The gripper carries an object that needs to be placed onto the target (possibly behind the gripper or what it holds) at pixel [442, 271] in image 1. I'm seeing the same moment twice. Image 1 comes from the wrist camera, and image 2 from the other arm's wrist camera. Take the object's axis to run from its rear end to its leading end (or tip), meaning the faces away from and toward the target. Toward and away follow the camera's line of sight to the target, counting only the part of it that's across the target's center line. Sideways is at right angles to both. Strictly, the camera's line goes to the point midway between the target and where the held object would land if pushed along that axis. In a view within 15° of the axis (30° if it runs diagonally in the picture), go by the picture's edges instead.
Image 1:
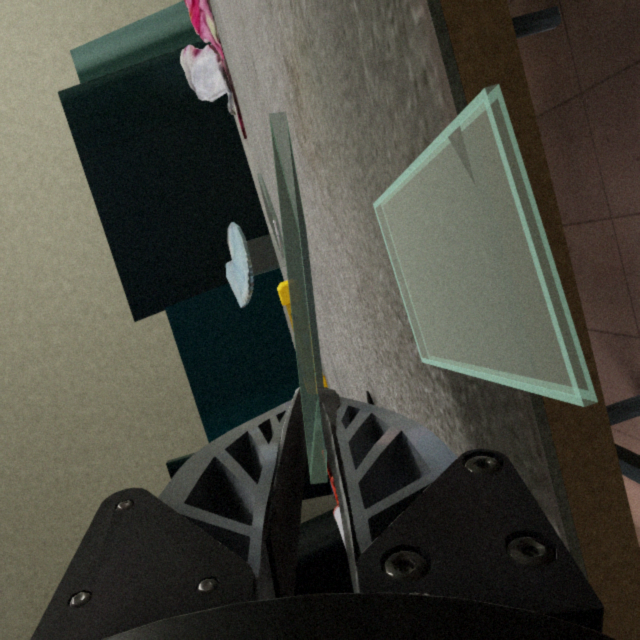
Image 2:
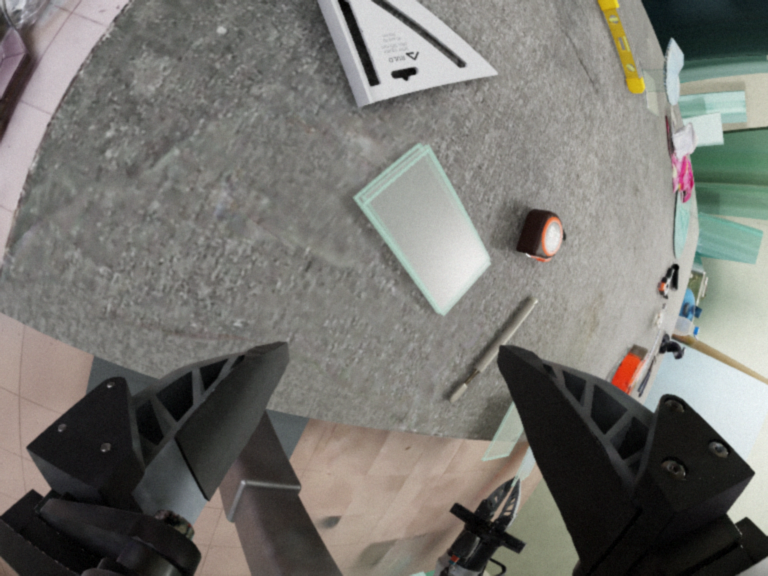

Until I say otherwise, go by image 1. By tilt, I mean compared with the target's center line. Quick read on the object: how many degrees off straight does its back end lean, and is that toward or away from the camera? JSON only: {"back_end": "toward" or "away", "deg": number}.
{"back_end": "away", "deg": 5.8}
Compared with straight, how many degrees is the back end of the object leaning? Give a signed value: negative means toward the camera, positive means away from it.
+5.8°
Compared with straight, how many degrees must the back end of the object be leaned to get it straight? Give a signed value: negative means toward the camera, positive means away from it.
-5.8°
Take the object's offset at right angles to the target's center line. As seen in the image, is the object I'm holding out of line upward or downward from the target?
upward
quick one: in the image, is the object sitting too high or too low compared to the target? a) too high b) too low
a
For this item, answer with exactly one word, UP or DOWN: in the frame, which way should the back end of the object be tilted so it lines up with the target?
DOWN
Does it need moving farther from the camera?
Yes.
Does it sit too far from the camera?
No.
